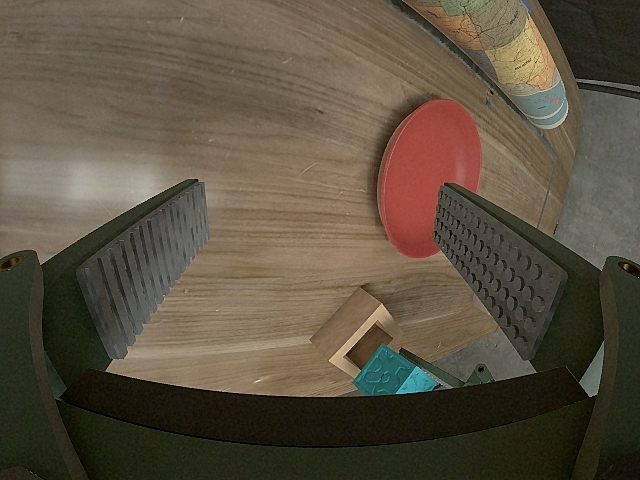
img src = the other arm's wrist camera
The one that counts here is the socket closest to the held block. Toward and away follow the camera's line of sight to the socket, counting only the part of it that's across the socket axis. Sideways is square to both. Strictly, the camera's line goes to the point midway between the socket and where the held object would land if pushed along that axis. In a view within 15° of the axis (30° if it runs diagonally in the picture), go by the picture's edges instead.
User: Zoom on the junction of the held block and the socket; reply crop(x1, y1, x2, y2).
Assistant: crop(290, 280, 430, 420)
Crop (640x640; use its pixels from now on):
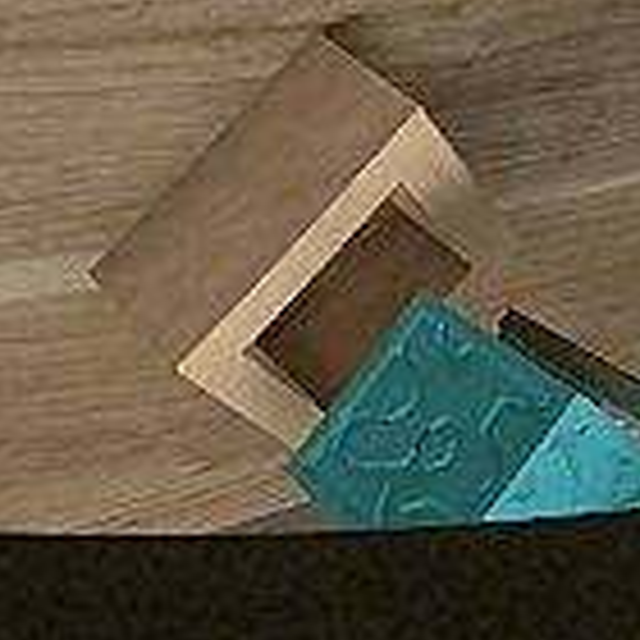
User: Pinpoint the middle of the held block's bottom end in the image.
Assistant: (412, 417)
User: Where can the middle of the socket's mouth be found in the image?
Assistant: (365, 307)
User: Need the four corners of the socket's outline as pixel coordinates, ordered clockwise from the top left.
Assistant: (400, 180), (474, 266), (333, 419), (241, 352)
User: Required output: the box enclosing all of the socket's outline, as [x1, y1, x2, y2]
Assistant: [241, 180, 474, 419]
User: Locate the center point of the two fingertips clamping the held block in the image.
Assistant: (433, 436)
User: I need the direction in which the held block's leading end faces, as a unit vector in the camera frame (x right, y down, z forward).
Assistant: [-0.46, -0.17, 0.87]
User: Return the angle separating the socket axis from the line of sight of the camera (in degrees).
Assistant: 58.9 degrees
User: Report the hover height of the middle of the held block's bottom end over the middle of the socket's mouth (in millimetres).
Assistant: 28 mm
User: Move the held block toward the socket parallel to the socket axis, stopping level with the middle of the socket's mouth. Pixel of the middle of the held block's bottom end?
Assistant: (336, 348)
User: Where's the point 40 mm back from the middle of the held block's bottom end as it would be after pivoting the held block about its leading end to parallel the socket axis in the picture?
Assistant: (532, 525)
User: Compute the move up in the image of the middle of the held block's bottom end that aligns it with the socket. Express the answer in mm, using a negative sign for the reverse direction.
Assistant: 12
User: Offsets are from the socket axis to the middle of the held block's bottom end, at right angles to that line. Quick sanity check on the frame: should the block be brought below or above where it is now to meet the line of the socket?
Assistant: Above
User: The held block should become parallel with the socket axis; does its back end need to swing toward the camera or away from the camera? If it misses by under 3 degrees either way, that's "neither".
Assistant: away
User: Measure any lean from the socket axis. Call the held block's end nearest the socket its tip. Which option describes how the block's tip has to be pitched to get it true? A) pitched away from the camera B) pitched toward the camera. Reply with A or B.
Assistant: B
